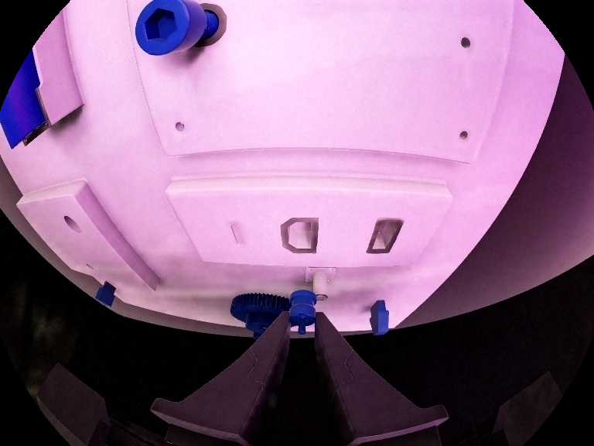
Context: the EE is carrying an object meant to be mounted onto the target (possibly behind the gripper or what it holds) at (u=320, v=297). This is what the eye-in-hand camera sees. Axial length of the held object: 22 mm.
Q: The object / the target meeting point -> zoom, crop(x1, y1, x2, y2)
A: crop(250, 250, 350, 350)
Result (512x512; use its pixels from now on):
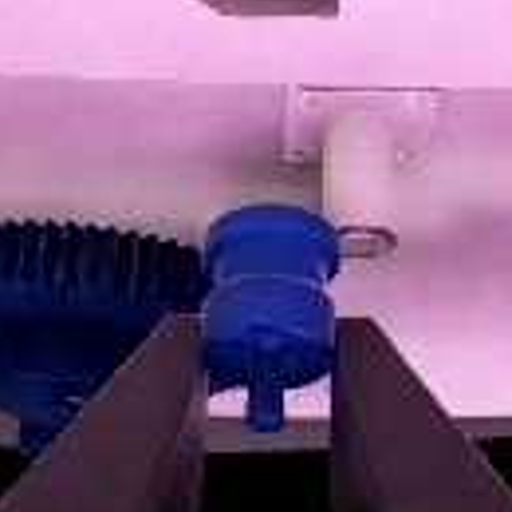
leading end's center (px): (272, 240)
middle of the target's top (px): (359, 244)
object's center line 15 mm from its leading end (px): (267, 361)
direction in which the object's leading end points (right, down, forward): [0.05, -0.57, 0.82]
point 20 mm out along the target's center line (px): (360, 416)
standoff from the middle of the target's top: 2 mm
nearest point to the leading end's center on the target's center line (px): (359, 262)
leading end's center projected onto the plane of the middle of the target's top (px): (272, 222)

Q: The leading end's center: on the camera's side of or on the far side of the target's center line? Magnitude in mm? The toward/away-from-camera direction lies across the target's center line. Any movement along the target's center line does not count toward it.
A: camera's side, 6 mm

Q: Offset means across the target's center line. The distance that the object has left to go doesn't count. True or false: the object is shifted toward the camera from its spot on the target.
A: True

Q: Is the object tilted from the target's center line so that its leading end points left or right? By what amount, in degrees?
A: 0 degrees

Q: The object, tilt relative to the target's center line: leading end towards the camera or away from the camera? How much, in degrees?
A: away, 12 degrees

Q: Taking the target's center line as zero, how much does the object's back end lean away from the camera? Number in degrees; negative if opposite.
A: -12

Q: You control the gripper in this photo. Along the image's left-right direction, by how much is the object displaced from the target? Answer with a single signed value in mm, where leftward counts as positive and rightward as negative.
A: +10 mm
